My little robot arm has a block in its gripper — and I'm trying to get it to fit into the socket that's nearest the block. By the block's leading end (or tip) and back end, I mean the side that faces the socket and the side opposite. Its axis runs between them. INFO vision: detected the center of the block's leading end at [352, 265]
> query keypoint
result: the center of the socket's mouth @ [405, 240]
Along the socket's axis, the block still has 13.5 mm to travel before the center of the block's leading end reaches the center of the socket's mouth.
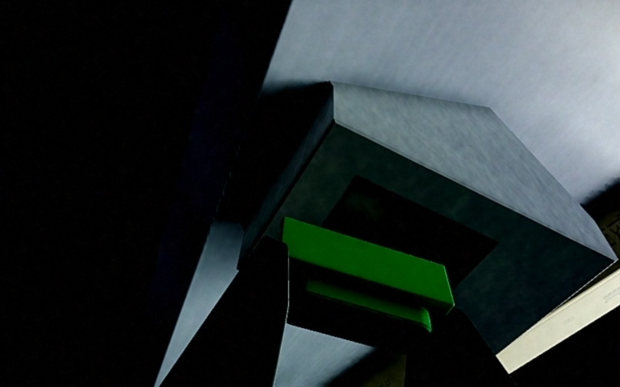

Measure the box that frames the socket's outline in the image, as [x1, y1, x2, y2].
[310, 174, 502, 295]
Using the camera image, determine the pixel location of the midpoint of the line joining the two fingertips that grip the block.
[339, 288]
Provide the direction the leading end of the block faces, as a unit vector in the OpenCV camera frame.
[0.05, -0.63, 0.78]
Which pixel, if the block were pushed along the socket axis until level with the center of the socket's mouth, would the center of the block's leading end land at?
[350, 215]
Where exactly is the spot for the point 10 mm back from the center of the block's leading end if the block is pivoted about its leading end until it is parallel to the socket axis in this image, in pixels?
[354, 311]
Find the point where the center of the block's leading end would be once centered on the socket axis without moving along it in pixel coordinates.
[414, 291]
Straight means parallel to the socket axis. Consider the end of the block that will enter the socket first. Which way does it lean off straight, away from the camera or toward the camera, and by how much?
Toward the camera, 2°
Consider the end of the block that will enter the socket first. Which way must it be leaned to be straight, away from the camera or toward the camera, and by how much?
Away from the camera, 2°
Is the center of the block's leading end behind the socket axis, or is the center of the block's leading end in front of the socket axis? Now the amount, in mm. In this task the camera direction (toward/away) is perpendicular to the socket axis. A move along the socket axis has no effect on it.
8 mm in front
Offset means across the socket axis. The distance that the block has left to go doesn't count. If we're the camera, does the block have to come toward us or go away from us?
away from us
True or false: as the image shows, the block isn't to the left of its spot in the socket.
False
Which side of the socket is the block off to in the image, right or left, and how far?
Left, 10 mm
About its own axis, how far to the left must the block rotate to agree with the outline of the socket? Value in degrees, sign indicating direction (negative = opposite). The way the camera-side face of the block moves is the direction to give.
-8
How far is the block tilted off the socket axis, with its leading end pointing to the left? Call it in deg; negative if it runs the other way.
-1
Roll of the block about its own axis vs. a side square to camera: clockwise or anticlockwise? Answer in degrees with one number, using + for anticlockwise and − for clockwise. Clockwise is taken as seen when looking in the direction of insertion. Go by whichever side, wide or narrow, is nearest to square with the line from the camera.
-24
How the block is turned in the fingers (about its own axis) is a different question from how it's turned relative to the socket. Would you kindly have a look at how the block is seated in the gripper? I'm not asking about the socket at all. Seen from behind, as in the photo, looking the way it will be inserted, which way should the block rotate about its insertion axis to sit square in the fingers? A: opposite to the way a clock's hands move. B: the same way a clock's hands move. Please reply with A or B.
B
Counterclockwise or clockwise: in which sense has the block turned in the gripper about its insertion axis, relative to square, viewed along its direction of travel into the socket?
Counterclockwise
